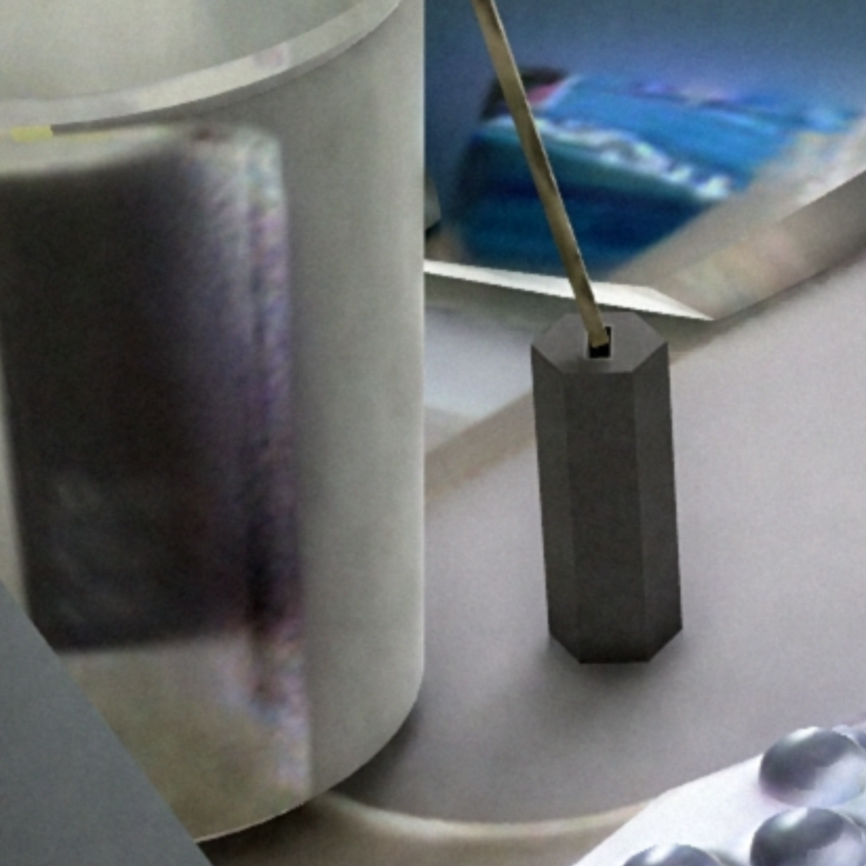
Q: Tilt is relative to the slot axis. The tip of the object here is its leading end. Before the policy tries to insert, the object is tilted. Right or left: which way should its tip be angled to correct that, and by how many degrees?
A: Left, 14 degrees
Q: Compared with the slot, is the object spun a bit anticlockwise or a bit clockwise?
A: anticlockwise
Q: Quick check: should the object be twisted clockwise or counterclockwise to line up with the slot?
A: clockwise
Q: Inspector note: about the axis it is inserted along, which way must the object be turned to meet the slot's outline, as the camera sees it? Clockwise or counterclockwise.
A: clockwise
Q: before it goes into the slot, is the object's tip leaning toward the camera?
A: yes
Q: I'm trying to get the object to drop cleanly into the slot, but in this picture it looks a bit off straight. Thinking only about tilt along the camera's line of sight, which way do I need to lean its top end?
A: Toward the camera
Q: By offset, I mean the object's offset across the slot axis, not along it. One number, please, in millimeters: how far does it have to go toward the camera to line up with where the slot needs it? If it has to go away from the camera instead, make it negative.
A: -3.0 mm
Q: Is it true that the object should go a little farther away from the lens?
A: Yes
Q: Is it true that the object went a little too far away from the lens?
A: No
